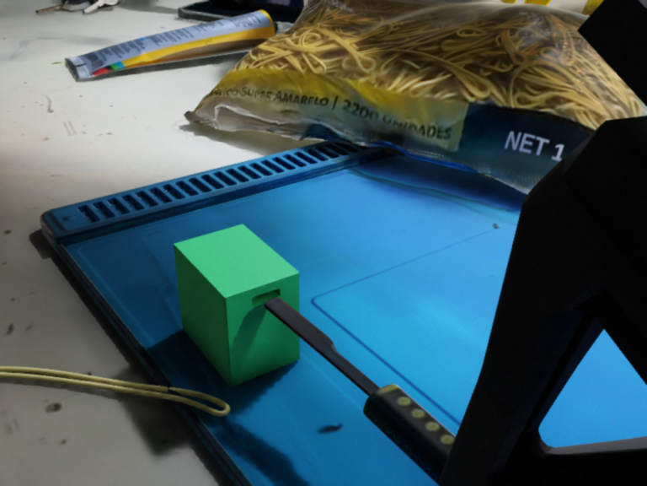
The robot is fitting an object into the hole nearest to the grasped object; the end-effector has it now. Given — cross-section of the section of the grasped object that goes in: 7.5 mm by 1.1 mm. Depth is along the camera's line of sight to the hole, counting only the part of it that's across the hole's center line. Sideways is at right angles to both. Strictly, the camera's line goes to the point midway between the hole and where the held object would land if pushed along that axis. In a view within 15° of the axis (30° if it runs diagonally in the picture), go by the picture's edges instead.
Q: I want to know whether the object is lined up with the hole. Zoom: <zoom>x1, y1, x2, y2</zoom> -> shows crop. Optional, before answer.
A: <zoom>230, 280, 340, 390</zoom>
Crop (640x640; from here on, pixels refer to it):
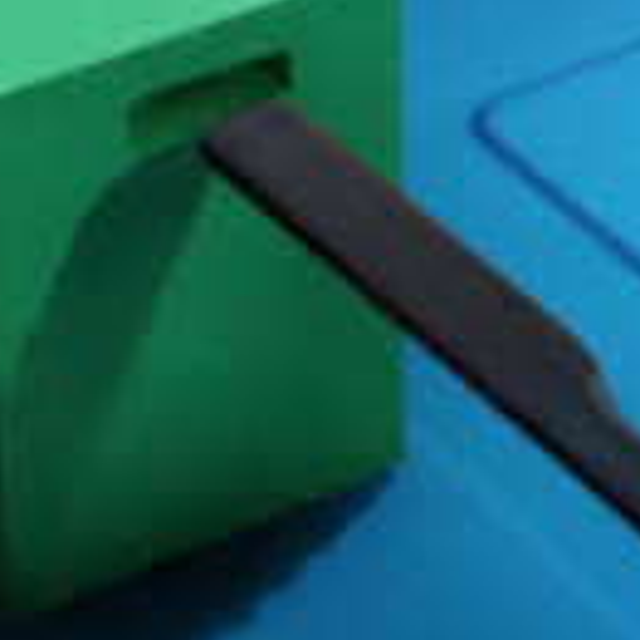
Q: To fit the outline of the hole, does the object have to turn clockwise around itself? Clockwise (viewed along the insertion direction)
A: No
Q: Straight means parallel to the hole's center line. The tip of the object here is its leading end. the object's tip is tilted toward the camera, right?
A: yes
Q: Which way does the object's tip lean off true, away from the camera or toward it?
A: Toward
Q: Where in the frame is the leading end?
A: [230, 114]
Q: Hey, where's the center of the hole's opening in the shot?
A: [209, 96]
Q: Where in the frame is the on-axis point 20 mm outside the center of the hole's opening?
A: [428, 308]
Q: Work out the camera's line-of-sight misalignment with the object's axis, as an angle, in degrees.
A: 53
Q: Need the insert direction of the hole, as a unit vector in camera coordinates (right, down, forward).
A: [-0.55, -0.42, 0.72]
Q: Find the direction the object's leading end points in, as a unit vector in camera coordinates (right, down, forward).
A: [-0.64, -0.49, 0.59]
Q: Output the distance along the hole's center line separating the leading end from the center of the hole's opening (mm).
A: 2
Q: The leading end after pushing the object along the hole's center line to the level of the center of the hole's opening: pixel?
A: [207, 90]
